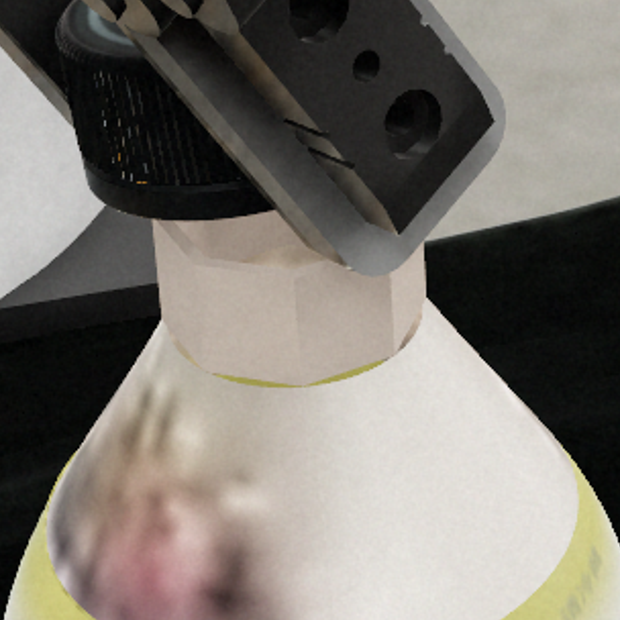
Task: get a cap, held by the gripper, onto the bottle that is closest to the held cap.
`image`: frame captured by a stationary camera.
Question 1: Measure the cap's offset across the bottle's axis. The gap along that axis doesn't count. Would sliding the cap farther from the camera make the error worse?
Yes

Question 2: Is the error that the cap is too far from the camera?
Yes

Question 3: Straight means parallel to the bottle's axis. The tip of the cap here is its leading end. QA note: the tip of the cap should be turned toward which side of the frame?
Left

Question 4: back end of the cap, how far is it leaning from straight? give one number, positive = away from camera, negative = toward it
+8.3°

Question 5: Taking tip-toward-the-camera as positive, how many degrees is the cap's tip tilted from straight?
8.3 degrees

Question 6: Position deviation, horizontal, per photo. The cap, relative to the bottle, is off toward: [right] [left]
Left

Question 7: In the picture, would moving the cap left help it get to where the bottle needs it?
No

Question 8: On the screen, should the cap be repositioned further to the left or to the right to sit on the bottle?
It should be repositioned further to the right.
